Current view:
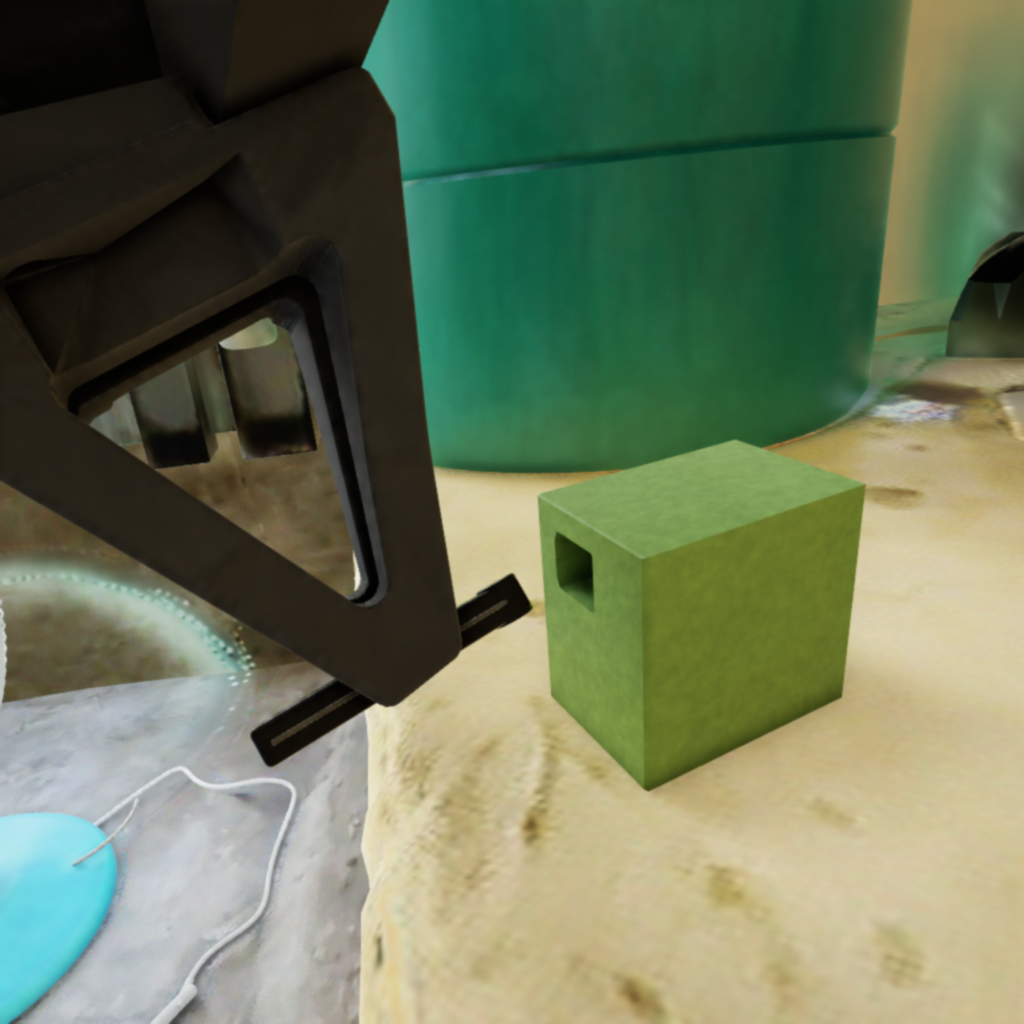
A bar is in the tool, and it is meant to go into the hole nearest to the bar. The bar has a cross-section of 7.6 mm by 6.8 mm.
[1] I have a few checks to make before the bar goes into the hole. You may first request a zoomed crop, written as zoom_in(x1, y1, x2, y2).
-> zoom_in(430, 430, 670, 670)
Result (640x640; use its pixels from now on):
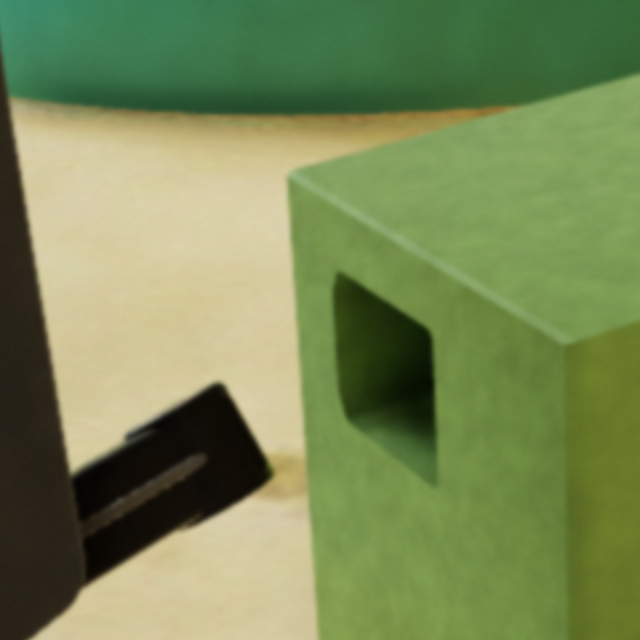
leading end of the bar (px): (242, 428)
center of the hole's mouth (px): (383, 375)
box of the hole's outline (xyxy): [330, 264, 438, 491]
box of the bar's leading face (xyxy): [205, 375, 286, 478]
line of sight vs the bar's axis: 70 degrees
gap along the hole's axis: 12 mm
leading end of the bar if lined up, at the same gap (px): (223, 428)
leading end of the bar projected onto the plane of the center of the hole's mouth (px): (405, 374)
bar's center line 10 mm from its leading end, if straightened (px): (96, 476)
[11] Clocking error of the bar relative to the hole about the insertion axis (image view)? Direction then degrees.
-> CCW 33 deg
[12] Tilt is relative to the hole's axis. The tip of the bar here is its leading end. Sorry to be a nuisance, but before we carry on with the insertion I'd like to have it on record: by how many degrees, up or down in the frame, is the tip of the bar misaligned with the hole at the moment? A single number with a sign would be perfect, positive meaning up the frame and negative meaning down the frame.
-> +12°
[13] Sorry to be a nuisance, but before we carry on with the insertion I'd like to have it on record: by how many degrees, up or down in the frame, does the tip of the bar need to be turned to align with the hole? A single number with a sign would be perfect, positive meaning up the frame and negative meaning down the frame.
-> -12°
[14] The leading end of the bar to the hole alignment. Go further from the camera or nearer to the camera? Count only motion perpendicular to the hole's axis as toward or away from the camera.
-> further
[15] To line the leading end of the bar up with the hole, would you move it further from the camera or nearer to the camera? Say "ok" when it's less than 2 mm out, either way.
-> further
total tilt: 12 degrees
